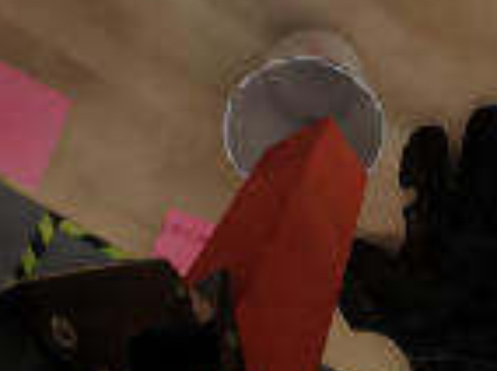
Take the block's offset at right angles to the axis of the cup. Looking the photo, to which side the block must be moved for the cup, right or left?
Left
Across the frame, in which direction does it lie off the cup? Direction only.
right
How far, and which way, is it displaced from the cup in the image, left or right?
9 mm right
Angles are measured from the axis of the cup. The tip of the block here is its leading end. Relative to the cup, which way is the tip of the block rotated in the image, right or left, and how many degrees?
Right, 8 degrees
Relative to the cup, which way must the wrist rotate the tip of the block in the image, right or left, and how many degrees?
Left, 8 degrees
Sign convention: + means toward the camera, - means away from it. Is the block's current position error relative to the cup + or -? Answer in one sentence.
The error is -.
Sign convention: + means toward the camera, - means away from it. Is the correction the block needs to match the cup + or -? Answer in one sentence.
The correction is +.
